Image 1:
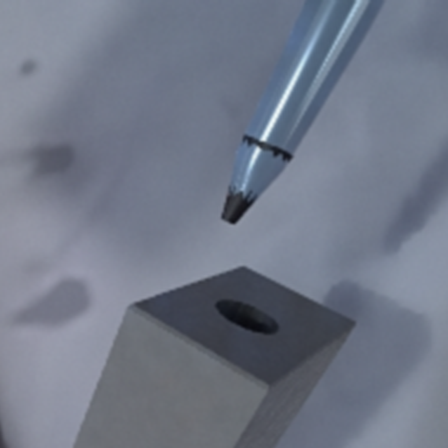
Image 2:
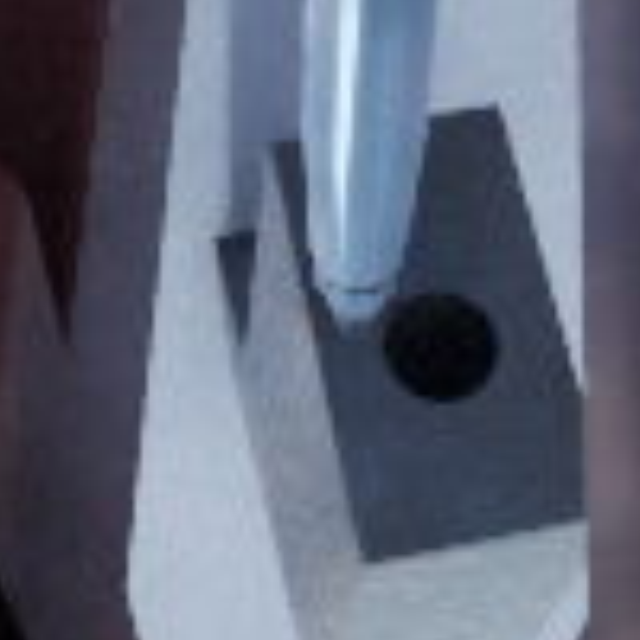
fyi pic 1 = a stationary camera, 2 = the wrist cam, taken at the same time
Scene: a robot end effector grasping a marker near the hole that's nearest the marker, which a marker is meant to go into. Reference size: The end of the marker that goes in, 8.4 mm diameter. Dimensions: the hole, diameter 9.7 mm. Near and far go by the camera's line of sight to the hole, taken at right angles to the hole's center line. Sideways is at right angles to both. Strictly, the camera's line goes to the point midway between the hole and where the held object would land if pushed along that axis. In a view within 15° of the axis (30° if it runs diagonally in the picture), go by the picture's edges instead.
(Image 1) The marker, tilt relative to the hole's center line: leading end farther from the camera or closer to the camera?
Closer

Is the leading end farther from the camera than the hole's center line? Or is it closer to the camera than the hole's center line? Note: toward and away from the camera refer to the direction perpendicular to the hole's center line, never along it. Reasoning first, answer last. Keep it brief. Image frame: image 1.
Image 1: leading end at (227, 221), hole at (247, 316)
Image 2: leading end at (353, 325), hole at (440, 346)
Let g be the gap along the axis, d the offset away from image 1's camera, and s the offset to the right in image 1
s ≈ -8.3 mm
In image 1 it looks 10.6 mm out along the axis: 0.94 g + 0.33 d + 0.02 s = 10.6
In image 2 it looks -7.0 mm across the axis (right is positive): -0.75 d + 0.66 s = -7.0
Solving: g = 10.7 mm, d = 2.0 mm
So: Farther

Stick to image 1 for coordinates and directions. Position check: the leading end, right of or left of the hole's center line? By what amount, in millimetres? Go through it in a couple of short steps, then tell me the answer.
Leading end at (227, 221), hole at (247, 316)
Gap along the axis ≈ 10.7 mm
Pushed straight in, it lands at (196, 290)
Its miss has a component of 57.2 px left
Scale that way ≈ 6.86 px/mm
Offset = 57.2 / 6.86 = 8.3 mm
So: Left, 8.3 mm

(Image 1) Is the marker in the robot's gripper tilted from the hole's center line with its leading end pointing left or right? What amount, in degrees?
Left, 3 degrees
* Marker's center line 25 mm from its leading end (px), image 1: (333, 23)
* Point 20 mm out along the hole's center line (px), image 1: (320, 177)
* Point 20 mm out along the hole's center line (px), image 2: (471, 252)
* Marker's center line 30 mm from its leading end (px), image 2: (367, 88)
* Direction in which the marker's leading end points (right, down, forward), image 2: [-0.04, 0.68, 0.74]
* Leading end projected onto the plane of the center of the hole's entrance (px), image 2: (343, 371)

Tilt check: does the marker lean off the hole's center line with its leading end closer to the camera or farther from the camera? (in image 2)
Closer

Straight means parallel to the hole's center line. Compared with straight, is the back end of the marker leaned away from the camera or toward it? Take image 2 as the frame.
Away from the camera

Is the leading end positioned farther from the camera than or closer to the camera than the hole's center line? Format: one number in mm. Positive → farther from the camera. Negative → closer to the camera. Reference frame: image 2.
-4.6

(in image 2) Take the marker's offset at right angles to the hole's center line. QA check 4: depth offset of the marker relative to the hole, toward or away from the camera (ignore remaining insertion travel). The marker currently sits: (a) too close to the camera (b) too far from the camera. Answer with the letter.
a
